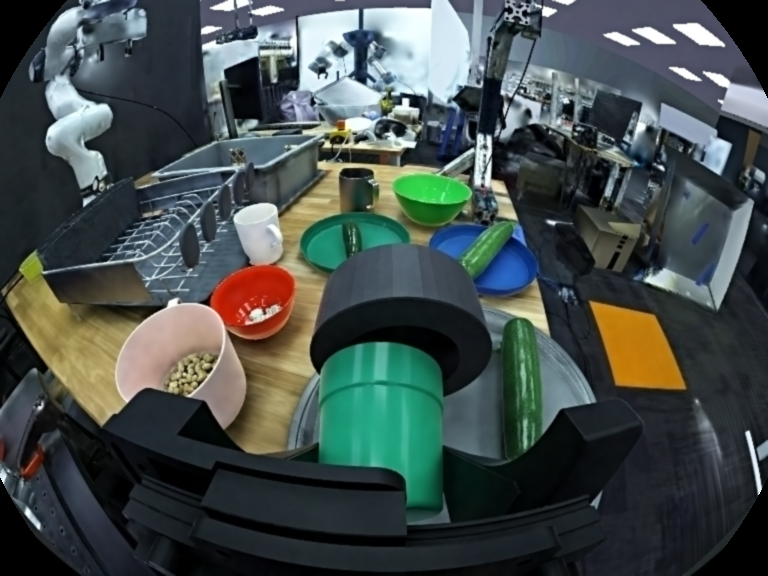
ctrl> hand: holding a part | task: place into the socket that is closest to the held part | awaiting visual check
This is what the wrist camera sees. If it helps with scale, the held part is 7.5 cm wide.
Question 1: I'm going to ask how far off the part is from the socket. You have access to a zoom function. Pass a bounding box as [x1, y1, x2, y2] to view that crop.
[260, 250, 560, 550]
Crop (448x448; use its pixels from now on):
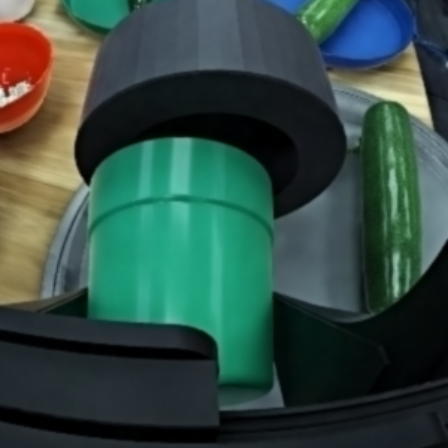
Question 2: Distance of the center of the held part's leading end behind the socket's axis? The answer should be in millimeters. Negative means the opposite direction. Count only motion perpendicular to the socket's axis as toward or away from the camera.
1.2
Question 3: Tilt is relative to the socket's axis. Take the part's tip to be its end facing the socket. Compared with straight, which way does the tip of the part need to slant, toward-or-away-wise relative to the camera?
Toward the camera
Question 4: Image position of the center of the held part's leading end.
(181, 196)
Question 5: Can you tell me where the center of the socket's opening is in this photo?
(211, 171)
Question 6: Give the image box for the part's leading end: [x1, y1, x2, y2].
[91, 135, 271, 240]
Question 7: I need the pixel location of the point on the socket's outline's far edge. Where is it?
(209, 213)
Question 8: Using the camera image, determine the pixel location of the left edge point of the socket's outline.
(122, 170)
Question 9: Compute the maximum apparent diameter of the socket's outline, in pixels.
178
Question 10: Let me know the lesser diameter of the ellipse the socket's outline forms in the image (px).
100
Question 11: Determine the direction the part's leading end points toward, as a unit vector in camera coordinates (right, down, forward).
[0.00, -0.60, 0.80]
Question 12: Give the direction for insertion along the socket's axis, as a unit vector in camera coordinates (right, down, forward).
[0.02, -0.66, 0.75]
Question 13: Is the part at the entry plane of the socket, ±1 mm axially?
No
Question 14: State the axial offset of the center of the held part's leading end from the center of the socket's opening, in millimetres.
12.0
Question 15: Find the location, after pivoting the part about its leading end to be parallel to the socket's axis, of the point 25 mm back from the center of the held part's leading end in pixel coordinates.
(179, 251)
